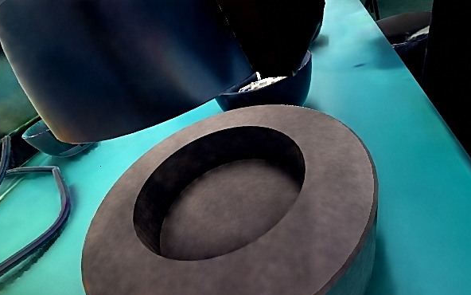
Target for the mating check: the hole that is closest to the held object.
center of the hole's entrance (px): (214, 176)
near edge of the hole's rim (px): (247, 244)
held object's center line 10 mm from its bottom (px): (150, 38)
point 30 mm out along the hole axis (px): (177, 103)
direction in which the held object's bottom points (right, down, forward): [0.31, 0.76, 0.57]
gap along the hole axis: 37.5 mm
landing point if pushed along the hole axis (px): (216, 174)
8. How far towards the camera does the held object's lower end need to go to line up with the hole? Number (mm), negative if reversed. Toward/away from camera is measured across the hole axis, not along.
0.6
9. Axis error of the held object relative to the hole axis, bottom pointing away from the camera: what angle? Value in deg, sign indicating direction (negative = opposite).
-0.8
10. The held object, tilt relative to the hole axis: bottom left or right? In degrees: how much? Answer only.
0.8 deg left
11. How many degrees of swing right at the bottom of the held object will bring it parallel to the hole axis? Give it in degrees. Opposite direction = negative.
0.8
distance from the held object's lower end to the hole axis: 1.3 mm
